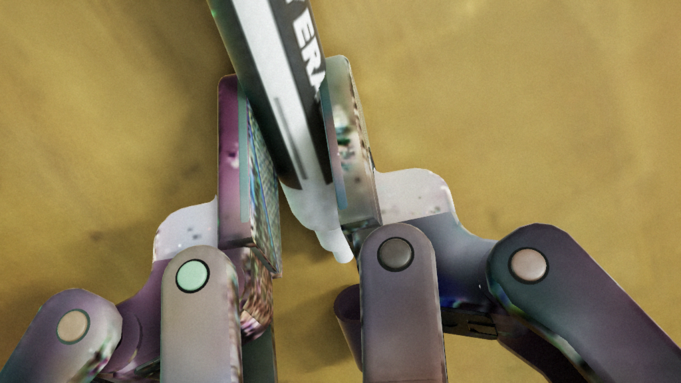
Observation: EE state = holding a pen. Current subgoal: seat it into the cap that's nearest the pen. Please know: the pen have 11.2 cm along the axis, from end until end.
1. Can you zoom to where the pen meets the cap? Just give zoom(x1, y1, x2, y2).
zoom(250, 150, 440, 340)
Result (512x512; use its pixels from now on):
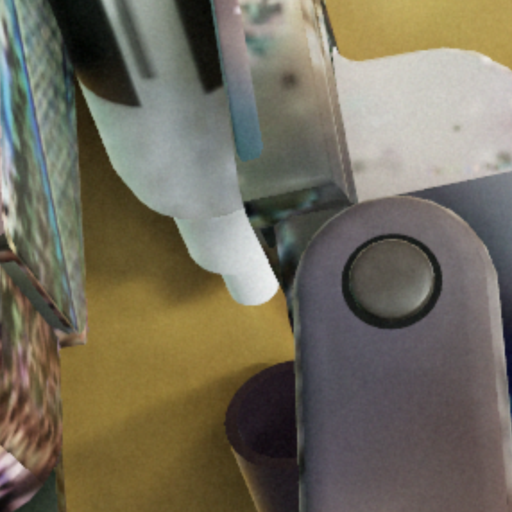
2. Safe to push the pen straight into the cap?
Not yet. Tilt the pen's rear end 9° farther from the camera, pivoting on its leading end. Shift the pen 3.6 mm closer to the camera. Then push it straight in.
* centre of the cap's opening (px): (292, 412)
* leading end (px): (254, 284)
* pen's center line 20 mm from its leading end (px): (210, 153)
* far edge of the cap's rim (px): (279, 372)
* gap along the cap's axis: 15.1 mm
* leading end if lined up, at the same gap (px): (259, 310)
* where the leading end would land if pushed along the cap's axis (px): (287, 386)
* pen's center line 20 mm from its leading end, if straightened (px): (204, 131)
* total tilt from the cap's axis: 9°
